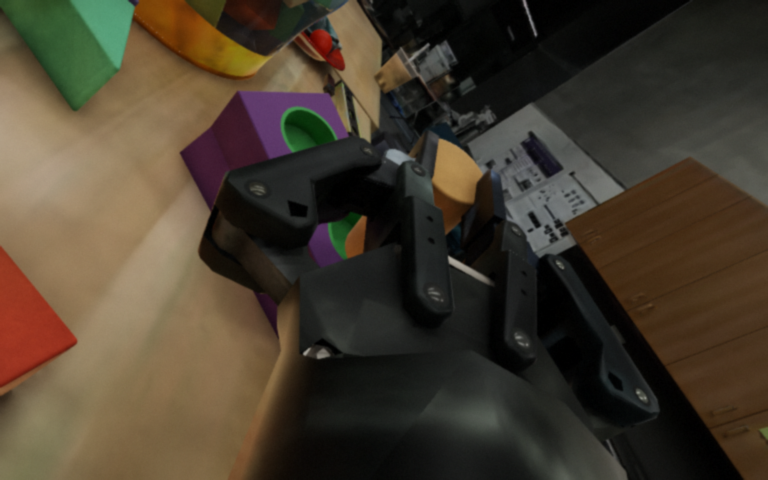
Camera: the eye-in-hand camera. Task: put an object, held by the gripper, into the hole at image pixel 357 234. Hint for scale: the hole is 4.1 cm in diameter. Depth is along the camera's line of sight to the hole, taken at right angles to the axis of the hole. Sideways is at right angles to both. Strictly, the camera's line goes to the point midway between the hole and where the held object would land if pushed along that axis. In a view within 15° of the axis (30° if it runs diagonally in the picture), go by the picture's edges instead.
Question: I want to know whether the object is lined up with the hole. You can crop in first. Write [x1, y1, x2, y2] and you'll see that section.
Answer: [240, 140, 580, 480]
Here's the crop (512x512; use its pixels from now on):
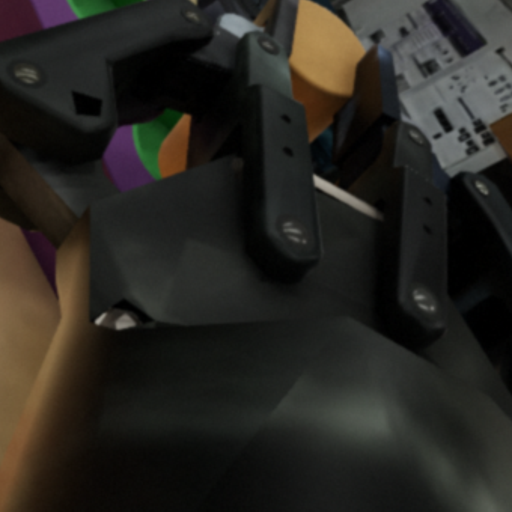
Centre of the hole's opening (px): (176, 143)
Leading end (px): (202, 172)
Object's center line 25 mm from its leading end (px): (235, 136)
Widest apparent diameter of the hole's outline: 96 px
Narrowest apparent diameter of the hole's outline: 66 px
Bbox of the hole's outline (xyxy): [137, 99, 212, 188]
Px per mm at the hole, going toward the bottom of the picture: 2.3
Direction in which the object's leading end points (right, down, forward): [-0.48, 0.53, 0.70]
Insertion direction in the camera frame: [-0.66, 0.35, 0.66]
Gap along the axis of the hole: 25 mm
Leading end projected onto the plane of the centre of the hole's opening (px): (163, 193)
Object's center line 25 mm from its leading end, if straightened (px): (248, 149)
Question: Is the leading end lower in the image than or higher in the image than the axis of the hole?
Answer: Lower
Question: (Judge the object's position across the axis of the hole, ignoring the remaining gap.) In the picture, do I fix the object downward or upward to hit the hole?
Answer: Fix it upward in the picture.
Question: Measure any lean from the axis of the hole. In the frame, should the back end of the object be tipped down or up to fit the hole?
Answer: down
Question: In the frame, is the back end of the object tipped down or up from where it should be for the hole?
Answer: up
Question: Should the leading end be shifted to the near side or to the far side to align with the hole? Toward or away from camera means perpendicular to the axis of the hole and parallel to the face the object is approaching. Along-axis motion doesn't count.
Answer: Far side
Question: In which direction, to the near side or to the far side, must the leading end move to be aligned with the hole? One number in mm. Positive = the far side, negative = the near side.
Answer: 21
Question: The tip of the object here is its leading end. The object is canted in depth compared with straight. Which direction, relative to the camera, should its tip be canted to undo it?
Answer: Toward the camera
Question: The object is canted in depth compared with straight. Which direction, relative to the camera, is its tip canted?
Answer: Away from the camera
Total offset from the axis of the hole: 26 mm
